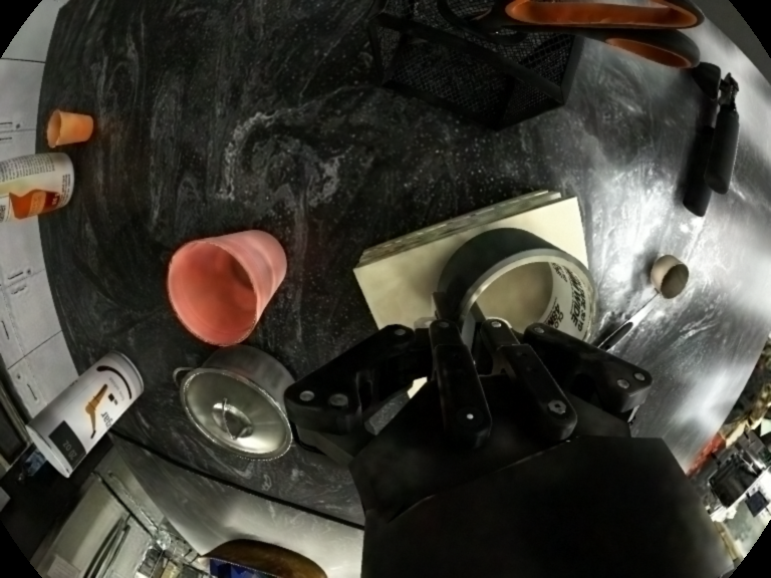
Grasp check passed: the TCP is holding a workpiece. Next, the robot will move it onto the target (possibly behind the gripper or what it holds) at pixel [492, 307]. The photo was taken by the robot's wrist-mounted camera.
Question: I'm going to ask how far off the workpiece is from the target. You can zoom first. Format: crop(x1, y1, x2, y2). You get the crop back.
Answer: crop(260, 110, 680, 530)
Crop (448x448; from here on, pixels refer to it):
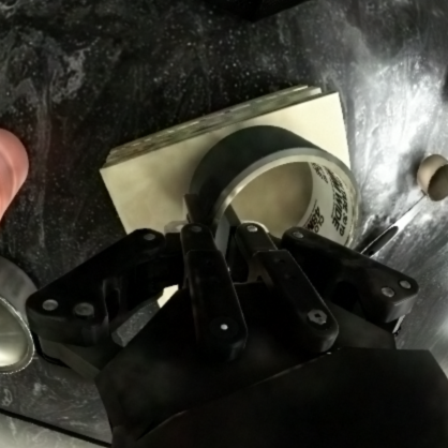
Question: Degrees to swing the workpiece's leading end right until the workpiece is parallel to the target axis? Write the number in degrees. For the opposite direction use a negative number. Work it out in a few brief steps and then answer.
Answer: Leading end at [258, 195]
30 mm back along its center line: [275, 217]
If it were straight, that would be at [274, 215]
The difference has a component of 0.9 px right
At about 1.7 px/mm, that's 0.9 / 1.7 = 0.5 mm
Its back end leans asin(0.5 / 30) = 1° that way, so its leading end points left
Answer: 1
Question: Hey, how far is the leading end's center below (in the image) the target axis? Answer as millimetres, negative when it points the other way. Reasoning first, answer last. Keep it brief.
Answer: Leading end at [258, 195], target at [248, 210]
Gap along the axis ≈ 3.4 mm
Pushed straight on, it lands at [256, 193]
Its miss has a component of 17.8 px up in the image
Scale that way ≈ 1.49 px/mm
Offset = 17.8 / 1.49 = 11.9 mm
Answer: -11.9
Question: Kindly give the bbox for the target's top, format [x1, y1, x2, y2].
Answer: [98, 90, 356, 309]
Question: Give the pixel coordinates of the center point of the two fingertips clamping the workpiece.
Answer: [203, 210]
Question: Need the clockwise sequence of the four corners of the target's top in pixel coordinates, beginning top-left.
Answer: [98, 169], [339, 90], [356, 241], [158, 309]
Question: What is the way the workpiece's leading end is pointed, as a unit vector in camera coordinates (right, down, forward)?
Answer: [0.03, -0.38, 0.93]
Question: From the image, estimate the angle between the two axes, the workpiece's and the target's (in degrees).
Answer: 2°
